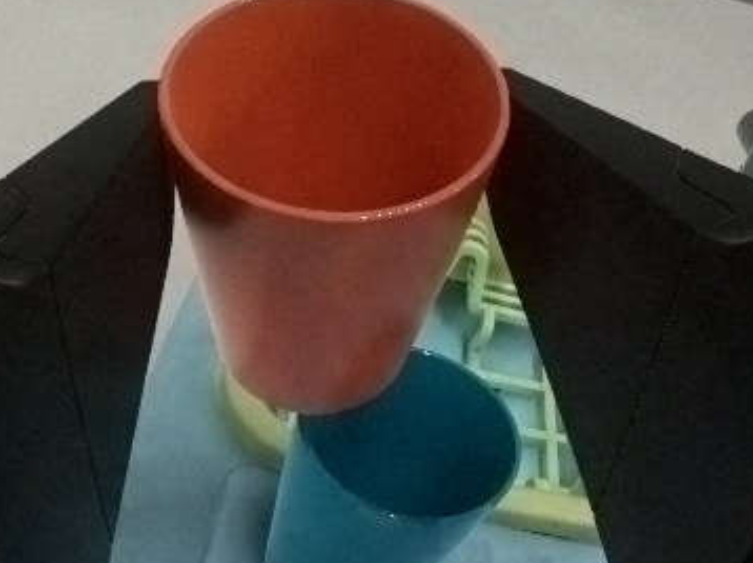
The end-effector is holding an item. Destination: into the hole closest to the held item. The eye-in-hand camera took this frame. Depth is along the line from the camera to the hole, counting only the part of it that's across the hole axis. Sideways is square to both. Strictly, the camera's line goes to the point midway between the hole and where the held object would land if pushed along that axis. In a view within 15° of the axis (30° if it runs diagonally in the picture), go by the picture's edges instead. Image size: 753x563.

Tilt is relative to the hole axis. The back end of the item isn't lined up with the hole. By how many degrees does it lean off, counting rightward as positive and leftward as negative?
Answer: -5°
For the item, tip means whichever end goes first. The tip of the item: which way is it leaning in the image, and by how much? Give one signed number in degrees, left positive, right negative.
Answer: -5°
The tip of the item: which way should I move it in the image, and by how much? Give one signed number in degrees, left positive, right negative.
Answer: 5°
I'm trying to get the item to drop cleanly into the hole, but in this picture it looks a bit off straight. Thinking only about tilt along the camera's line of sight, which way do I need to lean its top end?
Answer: Away from the camera
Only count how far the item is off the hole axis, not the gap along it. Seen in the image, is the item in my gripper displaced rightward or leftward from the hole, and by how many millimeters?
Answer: Leftward, 21.5 mm
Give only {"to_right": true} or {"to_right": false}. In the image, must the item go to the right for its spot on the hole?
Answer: {"to_right": true}
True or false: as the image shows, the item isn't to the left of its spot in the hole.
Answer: False
